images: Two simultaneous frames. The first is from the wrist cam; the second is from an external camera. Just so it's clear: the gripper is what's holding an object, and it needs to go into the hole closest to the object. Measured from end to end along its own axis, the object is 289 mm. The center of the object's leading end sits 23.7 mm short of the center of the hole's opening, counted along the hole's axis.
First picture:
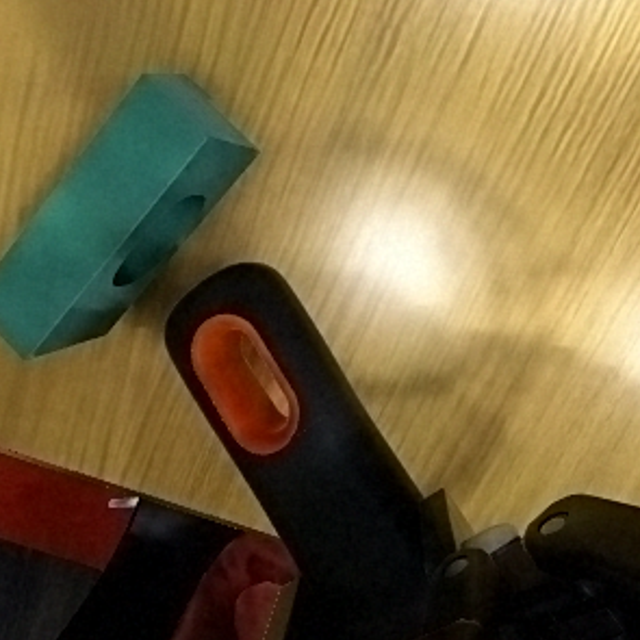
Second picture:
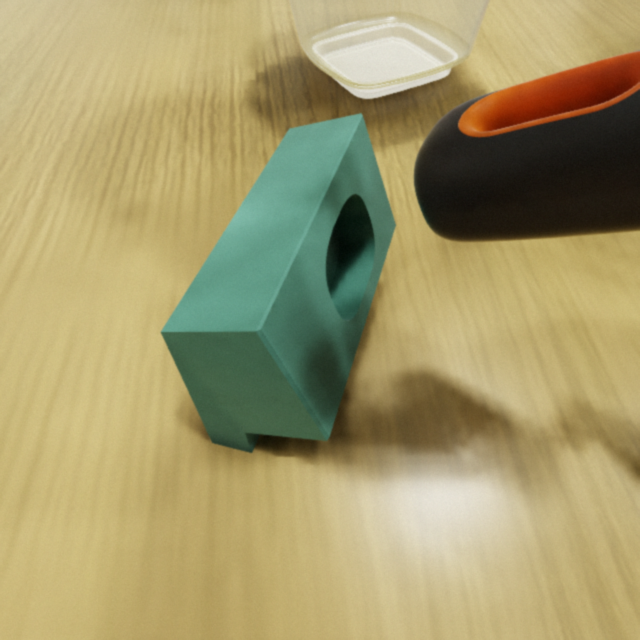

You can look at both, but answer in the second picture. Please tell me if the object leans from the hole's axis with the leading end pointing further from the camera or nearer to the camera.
further
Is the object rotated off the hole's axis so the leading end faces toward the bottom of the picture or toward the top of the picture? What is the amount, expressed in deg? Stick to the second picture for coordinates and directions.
3 degrees up
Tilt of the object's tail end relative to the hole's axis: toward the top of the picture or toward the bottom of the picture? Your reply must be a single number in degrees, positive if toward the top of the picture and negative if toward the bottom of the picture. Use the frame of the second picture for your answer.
-3
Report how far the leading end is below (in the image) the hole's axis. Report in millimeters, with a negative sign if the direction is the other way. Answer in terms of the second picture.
-19.2
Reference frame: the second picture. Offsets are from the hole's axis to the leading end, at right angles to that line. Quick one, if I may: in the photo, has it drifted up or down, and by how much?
Up, 19.2 mm
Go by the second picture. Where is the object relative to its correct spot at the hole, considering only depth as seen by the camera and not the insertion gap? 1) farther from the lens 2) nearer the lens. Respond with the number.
2
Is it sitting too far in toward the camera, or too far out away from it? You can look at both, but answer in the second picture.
Too far in toward the camera
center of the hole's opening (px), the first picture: (159, 241)
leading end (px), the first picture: (205, 283)
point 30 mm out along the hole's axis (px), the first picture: (227, 310)
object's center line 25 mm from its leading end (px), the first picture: (255, 360)
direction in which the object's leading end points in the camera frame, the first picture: [-0.56, -0.82, 0.14]
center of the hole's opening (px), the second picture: (352, 255)
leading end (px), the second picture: (429, 170)
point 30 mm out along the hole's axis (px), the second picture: (462, 246)
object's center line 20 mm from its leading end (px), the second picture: (513, 161)
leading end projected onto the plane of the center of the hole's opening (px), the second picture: (339, 184)
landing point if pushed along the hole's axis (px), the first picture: (145, 223)
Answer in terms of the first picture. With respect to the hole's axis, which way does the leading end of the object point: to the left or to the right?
right
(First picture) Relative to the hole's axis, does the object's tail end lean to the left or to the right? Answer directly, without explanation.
left
